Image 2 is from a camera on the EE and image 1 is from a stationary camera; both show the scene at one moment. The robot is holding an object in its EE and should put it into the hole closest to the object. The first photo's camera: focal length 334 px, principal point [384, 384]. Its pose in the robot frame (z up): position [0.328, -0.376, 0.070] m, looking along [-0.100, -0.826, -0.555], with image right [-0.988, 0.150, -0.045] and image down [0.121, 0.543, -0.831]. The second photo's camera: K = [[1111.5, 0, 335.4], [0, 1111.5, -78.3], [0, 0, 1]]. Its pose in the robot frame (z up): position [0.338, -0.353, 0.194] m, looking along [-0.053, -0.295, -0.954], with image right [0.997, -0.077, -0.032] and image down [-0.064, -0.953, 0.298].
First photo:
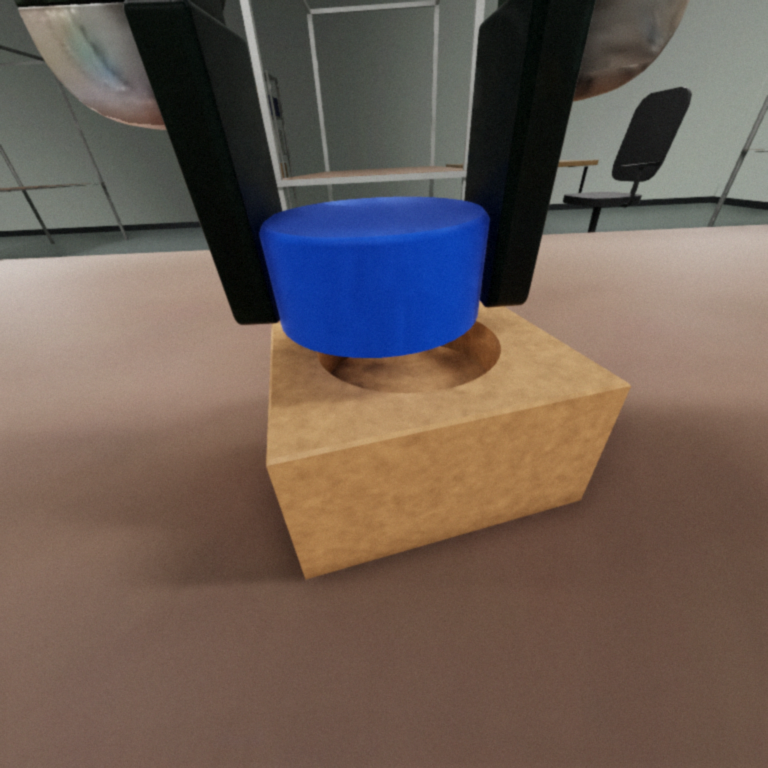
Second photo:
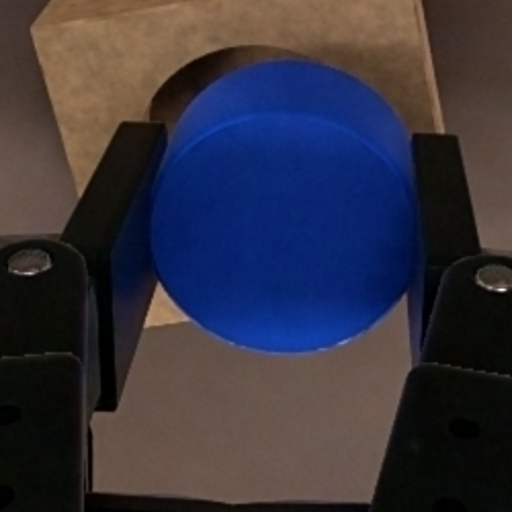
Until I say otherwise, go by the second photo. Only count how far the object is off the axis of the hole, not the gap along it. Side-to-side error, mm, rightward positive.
5 mm

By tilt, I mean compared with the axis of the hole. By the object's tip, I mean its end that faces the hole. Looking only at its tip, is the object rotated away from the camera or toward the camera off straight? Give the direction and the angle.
Away from the camera, 2°

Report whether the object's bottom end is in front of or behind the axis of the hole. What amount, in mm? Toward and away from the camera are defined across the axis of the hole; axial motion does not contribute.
In front, 2 mm
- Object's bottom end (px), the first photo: [378, 307]
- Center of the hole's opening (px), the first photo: [407, 341]
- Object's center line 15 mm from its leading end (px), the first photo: [374, 225]
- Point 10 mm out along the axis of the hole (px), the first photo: [406, 296]
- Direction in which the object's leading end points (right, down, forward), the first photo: [0.05, 0.81, 0.59]
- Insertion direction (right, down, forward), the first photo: [0.05, 0.83, 0.55]
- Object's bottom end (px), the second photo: [290, 177]
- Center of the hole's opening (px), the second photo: [258, 157]
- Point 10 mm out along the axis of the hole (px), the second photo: [252, 190]
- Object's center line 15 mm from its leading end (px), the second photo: [283, 230]
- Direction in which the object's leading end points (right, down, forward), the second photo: [0.03, -0.26, 0.97]
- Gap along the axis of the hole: 9 mm
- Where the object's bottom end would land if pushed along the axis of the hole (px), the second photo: [294, 149]
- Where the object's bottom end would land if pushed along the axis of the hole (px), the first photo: [381, 346]

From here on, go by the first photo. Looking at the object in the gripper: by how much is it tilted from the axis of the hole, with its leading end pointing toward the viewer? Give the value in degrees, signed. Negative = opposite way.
-2

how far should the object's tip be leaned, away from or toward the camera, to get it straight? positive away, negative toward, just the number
-2°

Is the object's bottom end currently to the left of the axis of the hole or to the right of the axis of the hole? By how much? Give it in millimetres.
Left, 6 mm

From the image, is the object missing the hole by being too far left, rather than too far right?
Yes
